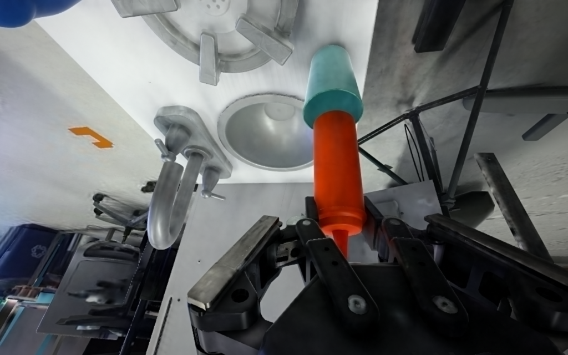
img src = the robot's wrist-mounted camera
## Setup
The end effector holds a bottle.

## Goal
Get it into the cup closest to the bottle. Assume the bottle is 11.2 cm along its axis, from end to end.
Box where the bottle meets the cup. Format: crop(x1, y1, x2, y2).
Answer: crop(240, 70, 510, 340)
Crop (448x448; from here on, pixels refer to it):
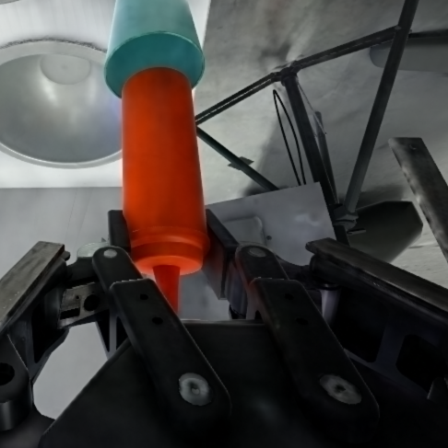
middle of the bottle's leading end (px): (155, 91)
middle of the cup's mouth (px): (153, 73)
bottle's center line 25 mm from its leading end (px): (158, 129)
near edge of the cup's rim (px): (151, 34)
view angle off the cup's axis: 44°
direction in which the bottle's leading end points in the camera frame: [0.06, -0.87, 0.49]
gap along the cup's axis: 1 mm
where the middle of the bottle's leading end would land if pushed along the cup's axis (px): (155, 89)
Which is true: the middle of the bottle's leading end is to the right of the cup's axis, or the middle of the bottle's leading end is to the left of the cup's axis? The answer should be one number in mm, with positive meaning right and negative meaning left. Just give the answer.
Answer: 1
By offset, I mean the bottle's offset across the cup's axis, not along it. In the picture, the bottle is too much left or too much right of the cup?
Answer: Too much right
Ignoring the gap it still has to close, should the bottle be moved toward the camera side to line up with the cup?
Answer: Yes
